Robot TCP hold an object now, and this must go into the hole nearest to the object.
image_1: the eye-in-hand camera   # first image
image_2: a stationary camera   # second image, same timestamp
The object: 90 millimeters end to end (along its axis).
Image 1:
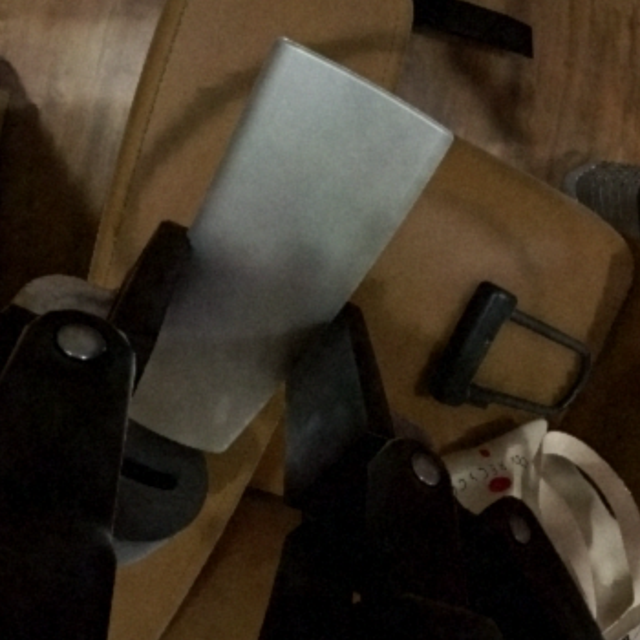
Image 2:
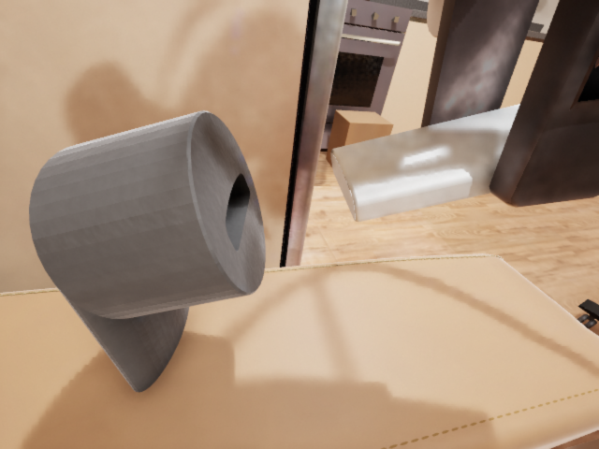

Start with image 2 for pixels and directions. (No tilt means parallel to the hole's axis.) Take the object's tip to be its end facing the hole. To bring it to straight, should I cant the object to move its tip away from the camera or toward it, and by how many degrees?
Tip away from the camera, 2°
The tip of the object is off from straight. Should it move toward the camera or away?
away
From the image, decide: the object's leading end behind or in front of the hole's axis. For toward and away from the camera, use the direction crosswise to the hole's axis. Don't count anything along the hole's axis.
In front
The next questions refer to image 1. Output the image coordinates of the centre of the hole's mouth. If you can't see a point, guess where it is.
(132, 463)
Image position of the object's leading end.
(170, 424)
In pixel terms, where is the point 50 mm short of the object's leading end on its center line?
(260, 280)
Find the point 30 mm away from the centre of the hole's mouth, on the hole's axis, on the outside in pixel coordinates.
(165, 416)
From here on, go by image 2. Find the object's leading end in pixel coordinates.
(340, 178)
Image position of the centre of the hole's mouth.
(238, 204)
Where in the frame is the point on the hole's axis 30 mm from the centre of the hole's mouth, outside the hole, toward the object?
(337, 181)
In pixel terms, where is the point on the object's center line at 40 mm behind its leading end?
(486, 144)
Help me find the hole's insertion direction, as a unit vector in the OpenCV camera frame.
[-0.97, 0.21, 0.10]
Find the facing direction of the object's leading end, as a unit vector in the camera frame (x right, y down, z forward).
[-0.97, 0.22, 0.06]
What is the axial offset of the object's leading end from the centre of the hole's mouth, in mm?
30.7 mm
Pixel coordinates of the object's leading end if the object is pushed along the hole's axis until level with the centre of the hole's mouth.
(235, 202)
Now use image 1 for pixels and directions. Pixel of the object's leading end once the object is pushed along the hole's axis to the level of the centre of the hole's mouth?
(135, 470)
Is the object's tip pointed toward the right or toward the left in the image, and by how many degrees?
Toward the right, 2°
